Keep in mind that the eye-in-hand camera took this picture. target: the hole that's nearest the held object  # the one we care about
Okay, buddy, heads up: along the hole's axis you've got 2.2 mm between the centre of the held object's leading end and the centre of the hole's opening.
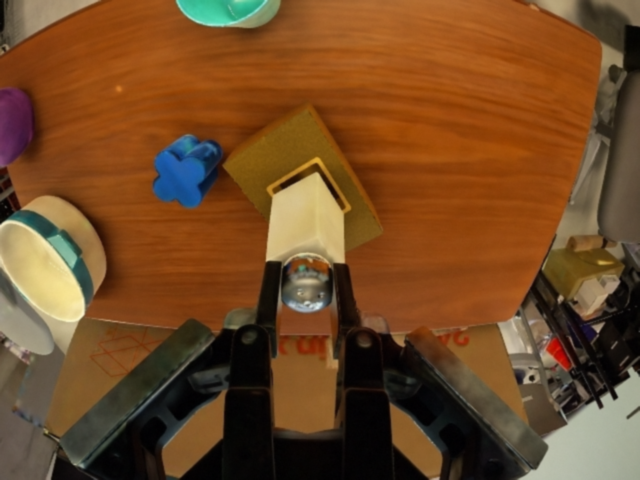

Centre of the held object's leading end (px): (308, 204)
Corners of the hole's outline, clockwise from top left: (270, 189), (317, 161), (347, 207), (302, 231)

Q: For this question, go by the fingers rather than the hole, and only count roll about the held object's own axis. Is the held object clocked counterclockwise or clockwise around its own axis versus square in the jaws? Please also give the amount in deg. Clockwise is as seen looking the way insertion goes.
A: 34 deg counterclockwise
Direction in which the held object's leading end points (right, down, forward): [-0.02, -0.61, 0.79]
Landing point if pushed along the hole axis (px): (308, 202)
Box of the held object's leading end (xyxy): [271, 170, 344, 234]

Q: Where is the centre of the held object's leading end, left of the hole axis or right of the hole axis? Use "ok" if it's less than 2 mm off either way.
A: ok
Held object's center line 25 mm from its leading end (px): (308, 227)
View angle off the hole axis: 26 deg

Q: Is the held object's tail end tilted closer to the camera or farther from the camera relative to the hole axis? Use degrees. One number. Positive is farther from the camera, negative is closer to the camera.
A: +4

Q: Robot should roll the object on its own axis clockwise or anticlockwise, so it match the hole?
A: anticlockwise

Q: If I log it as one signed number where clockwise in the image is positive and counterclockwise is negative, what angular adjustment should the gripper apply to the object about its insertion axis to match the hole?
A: -2°
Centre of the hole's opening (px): (309, 198)

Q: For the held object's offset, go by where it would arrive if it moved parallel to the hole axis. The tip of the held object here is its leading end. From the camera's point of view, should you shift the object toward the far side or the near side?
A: The near side

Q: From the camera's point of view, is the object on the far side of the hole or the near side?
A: The far side

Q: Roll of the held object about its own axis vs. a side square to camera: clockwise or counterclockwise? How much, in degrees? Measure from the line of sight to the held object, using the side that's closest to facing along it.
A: 32 deg counterclockwise
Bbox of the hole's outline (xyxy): [270, 161, 347, 231]
